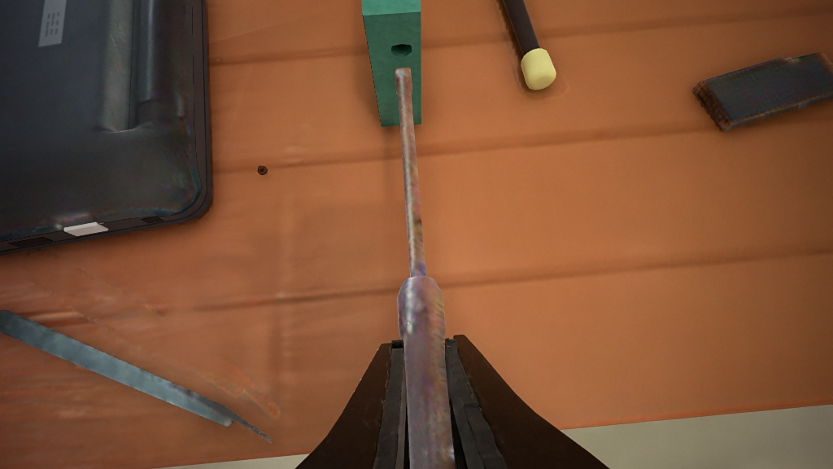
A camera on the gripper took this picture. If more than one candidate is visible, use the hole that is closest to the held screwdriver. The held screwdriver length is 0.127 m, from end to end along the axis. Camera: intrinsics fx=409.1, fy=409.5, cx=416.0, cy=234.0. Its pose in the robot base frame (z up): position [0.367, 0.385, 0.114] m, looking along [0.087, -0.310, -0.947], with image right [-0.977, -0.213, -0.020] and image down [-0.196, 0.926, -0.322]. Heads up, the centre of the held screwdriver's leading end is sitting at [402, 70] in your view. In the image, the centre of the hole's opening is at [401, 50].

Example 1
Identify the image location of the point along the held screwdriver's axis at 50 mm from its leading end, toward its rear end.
[412, 201]

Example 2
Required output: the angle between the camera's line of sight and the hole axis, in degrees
47 degrees

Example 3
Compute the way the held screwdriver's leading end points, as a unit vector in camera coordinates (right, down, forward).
[-0.07, -0.90, 0.42]

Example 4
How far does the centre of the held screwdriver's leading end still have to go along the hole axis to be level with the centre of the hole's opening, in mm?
9.6 mm

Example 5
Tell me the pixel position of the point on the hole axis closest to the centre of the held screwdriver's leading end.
[403, 73]

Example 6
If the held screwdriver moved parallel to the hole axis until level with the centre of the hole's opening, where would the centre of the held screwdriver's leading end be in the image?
[401, 46]

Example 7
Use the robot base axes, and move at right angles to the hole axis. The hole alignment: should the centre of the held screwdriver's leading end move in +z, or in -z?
-z

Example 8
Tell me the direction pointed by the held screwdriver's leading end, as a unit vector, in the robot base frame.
[0.28, -0.95, -0.11]

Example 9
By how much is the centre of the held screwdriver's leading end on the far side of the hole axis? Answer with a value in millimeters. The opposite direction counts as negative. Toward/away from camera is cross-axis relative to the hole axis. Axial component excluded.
-1.8

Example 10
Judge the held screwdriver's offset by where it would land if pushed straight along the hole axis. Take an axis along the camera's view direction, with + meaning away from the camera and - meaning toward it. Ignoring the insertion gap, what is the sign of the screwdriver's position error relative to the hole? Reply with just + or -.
-

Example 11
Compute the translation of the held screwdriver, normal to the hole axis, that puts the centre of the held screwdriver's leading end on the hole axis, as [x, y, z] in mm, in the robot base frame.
[-0.1, 0.0, -1.8]

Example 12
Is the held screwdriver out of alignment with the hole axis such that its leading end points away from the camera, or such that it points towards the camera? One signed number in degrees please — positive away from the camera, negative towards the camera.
6

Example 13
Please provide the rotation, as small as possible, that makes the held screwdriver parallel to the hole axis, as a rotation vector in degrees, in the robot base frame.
[-6, -2, 0]
